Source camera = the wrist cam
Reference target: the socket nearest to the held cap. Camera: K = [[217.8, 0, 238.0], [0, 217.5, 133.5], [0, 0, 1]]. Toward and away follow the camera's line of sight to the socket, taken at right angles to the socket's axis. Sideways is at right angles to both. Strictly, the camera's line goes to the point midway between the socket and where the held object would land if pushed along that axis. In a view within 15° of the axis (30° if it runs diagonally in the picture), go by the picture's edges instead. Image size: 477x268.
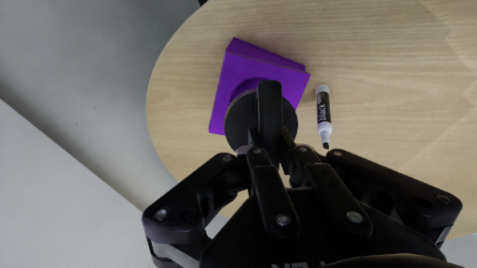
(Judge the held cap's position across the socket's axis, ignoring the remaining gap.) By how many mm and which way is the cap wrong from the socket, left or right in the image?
6.1 mm left
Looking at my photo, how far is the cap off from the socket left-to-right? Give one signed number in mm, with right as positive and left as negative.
-6.1 mm
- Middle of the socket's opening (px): (256, 103)
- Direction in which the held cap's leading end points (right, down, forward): [-0.05, -0.33, 0.94]
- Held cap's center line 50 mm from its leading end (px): (267, 139)
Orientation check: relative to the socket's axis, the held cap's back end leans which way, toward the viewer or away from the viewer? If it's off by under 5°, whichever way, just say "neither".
Toward
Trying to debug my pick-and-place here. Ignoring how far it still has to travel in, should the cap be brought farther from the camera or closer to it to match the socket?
Farther
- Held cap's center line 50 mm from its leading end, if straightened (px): (270, 150)
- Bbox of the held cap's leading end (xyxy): [224, 87, 292, 153]
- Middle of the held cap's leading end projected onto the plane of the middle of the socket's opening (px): (247, 96)
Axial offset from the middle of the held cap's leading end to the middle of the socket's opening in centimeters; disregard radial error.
Unclear from this far: probably 4.90 to 7.90 cm. A closer look would settle it.
